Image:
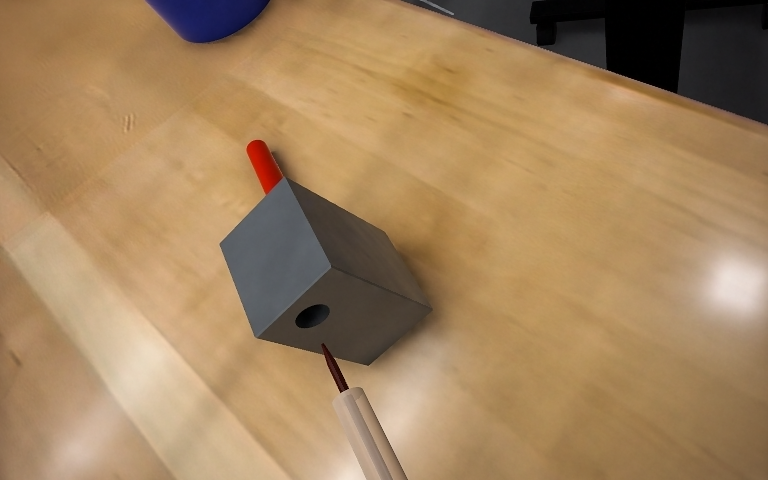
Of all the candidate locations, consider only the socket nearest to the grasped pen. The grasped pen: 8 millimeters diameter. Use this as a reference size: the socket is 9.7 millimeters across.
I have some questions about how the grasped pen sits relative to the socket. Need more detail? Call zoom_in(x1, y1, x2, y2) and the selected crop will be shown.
zoom_in(240, 230, 400, 390)
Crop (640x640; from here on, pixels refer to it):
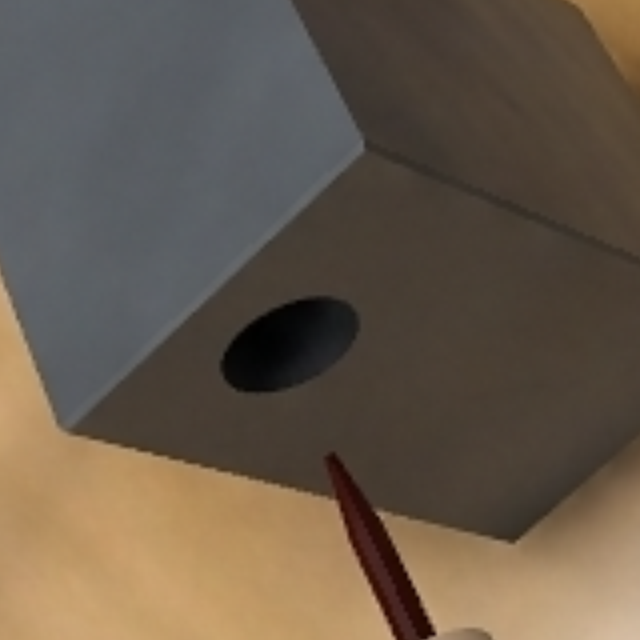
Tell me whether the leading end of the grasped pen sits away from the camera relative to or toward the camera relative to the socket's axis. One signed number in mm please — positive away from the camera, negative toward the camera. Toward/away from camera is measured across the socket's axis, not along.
-1.4
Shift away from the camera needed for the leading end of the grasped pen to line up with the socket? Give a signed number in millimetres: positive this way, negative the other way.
1.4
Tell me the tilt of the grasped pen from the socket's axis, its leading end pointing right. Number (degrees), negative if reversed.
-1
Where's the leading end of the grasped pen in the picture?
[330, 457]
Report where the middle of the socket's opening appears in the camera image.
[290, 346]
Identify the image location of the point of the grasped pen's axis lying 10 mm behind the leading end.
[391, 586]
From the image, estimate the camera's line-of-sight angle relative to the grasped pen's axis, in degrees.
60
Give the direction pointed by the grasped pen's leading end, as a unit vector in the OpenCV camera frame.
[-0.43, -0.69, 0.58]
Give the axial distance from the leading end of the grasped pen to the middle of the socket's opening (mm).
9.7
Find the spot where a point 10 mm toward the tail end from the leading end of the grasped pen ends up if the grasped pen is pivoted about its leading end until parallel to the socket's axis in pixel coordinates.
[390, 587]
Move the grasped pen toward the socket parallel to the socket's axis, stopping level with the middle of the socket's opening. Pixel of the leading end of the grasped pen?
[276, 340]
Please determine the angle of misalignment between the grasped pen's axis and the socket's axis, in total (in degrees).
1
